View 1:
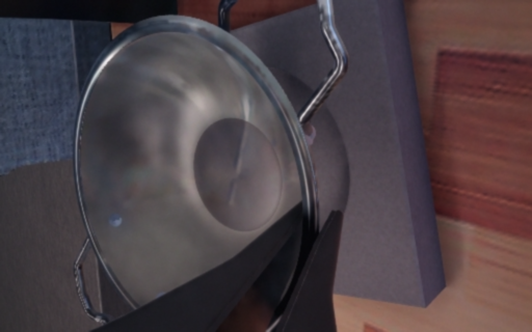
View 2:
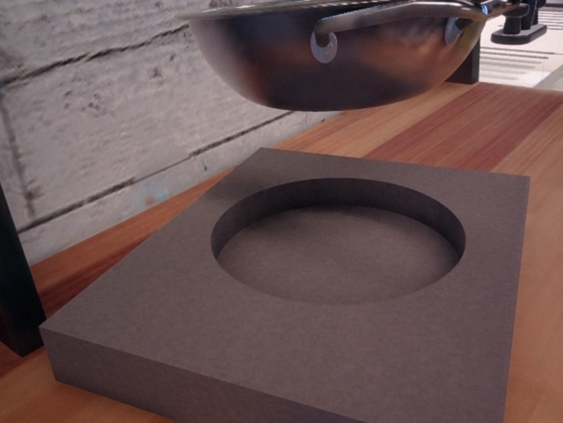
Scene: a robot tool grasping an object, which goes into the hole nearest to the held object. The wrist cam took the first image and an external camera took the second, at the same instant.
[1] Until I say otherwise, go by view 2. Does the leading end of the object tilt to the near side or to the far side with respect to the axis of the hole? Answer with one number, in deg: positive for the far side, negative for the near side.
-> -6

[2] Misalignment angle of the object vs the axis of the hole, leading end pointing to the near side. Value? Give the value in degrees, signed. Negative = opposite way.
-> 6

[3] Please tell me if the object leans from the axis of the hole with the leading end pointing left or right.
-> right

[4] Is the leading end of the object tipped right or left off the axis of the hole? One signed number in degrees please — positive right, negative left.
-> 2

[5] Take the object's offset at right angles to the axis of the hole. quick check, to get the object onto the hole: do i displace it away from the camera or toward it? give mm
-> toward the camera, 20.0 mm
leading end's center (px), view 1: (236, 174)
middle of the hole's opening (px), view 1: (266, 163)
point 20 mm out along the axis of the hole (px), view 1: (232, 176)
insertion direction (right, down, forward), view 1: [0.65, -0.24, 0.72]
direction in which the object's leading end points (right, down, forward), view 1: [0.60, -0.17, 0.78]
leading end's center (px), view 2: (340, 97)
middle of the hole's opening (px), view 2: (335, 228)
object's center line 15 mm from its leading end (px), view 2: (338, 49)
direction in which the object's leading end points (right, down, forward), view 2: [0.09, 0.93, 0.36]
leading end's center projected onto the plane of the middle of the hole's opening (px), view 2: (341, 200)
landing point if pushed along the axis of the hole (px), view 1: (301, 149)

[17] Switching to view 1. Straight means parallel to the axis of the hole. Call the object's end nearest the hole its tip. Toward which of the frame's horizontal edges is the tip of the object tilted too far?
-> Toward the bottom edge

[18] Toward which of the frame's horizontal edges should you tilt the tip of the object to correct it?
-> Toward the top edge
